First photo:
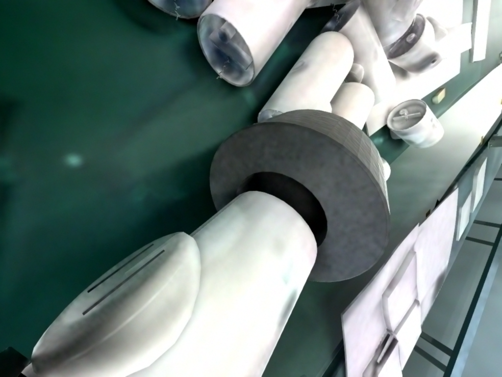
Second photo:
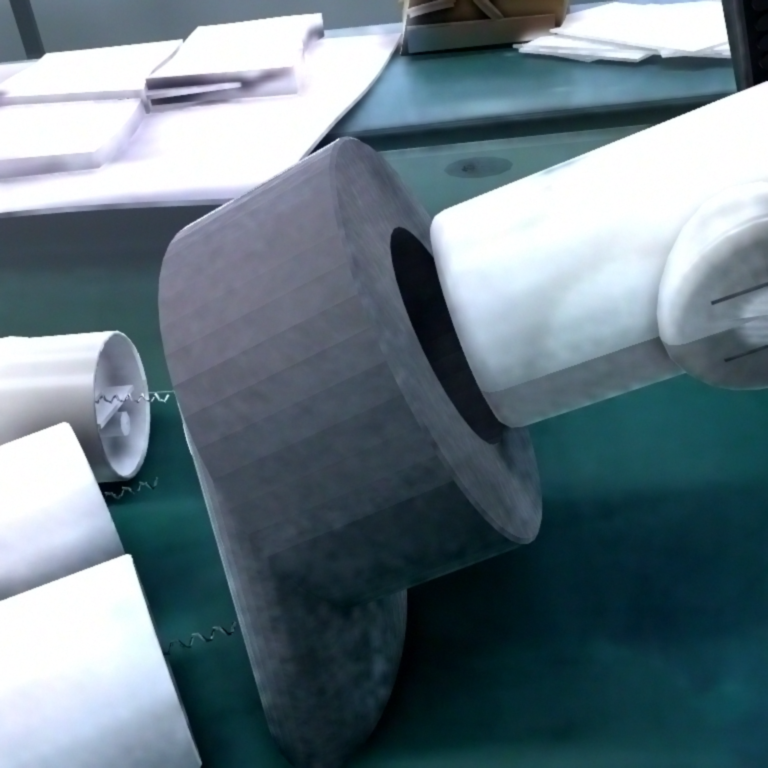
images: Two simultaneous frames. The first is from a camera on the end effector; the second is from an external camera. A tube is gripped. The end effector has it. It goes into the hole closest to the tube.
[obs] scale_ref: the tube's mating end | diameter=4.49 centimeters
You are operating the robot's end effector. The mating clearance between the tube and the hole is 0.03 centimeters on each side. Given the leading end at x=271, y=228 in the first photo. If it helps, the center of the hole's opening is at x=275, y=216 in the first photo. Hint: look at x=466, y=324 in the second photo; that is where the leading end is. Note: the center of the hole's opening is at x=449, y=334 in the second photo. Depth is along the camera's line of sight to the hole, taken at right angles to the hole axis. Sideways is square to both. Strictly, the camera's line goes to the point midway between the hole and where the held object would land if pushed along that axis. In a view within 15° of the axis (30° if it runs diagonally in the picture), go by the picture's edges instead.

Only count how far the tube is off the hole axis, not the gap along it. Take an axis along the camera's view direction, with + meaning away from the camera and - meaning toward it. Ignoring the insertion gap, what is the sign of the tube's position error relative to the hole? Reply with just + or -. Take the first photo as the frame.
+

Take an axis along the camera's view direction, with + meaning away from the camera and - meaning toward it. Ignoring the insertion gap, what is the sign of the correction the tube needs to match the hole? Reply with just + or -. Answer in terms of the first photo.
-

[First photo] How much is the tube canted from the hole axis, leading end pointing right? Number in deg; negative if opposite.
3.5

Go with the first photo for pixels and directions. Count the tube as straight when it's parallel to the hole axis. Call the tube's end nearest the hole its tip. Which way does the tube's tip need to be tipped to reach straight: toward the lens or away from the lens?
Away from the lens, by 6.2°.

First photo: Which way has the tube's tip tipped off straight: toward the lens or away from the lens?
Toward the lens, by 6.2°.
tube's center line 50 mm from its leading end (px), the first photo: x=182, y=339
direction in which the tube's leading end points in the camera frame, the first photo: [0.60, -0.50, 0.62]
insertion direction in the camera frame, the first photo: [0.53, -0.46, 0.71]
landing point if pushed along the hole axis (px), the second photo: x=455, y=330
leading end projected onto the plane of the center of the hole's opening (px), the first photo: x=274, y=225

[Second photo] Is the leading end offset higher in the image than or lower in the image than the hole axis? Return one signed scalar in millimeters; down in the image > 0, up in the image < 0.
-0.4
